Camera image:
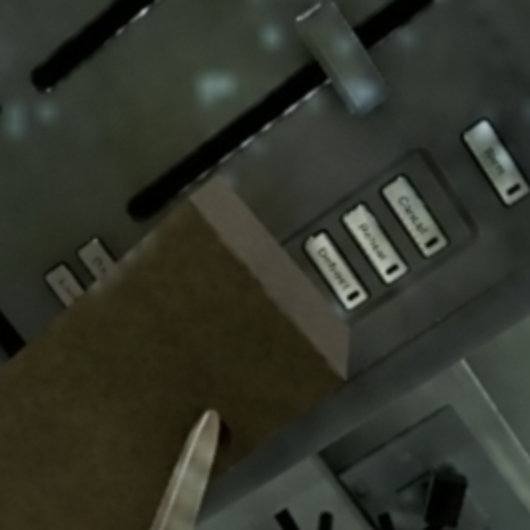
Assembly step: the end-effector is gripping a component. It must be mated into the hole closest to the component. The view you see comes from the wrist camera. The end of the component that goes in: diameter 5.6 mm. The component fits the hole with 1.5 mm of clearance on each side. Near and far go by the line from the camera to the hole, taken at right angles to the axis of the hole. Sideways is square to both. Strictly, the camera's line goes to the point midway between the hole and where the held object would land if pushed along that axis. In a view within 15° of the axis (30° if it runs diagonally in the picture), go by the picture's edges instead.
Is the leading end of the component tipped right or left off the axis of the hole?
left
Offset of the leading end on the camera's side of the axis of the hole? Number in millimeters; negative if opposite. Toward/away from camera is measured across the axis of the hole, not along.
8.9
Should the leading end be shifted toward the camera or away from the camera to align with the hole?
away
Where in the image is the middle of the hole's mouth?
(210, 436)
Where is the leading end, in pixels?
(211, 415)
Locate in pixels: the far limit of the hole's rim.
(203, 454)
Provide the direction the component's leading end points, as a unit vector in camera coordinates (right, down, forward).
[0.17, -0.35, 0.92]
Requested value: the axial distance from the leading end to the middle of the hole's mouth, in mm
12.2 mm
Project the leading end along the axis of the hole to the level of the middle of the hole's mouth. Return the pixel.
(220, 395)
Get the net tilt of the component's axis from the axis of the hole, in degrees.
1.5°
